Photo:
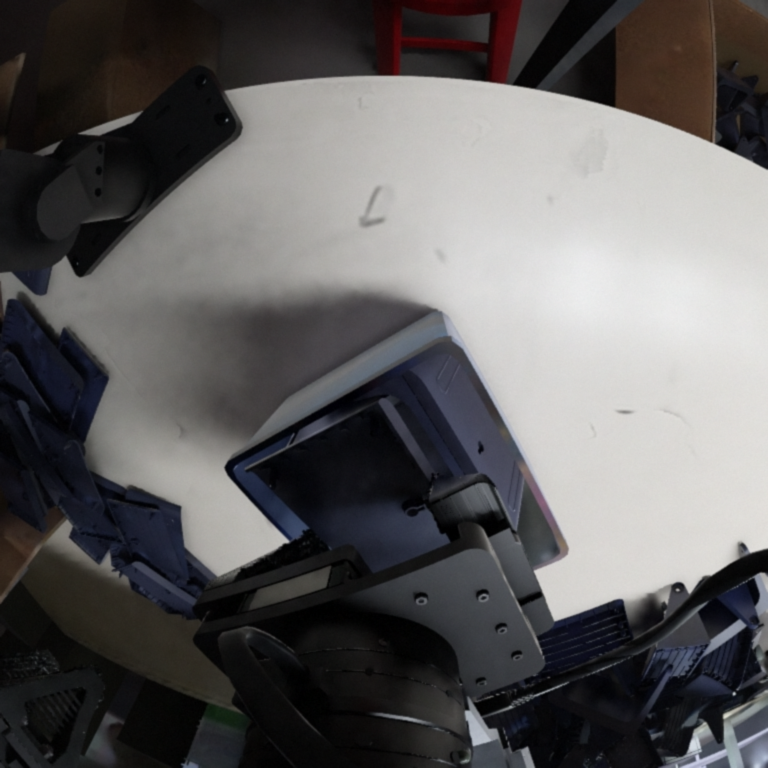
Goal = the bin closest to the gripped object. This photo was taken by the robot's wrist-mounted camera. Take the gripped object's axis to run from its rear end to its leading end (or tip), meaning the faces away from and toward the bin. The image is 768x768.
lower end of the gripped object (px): [381, 515]
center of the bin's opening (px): [404, 521]
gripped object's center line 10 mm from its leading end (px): [383, 529]
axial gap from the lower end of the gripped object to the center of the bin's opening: 15.4 mm
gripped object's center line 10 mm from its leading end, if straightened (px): [378, 528]
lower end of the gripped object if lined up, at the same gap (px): [402, 539]

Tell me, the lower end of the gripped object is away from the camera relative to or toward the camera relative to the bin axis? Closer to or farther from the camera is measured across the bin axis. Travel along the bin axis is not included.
toward

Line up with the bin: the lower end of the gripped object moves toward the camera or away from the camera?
away

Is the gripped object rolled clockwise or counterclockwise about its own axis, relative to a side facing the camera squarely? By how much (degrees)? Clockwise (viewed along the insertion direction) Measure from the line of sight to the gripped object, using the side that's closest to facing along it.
22° counterclockwise

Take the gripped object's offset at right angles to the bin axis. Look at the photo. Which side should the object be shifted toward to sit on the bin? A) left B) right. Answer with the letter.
B

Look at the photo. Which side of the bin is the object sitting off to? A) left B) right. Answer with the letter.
A

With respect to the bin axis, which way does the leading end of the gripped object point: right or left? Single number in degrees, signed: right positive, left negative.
-13

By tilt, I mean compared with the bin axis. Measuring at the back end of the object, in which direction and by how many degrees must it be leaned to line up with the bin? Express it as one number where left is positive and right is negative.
+13°

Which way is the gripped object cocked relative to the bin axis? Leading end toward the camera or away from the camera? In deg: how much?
2° toward
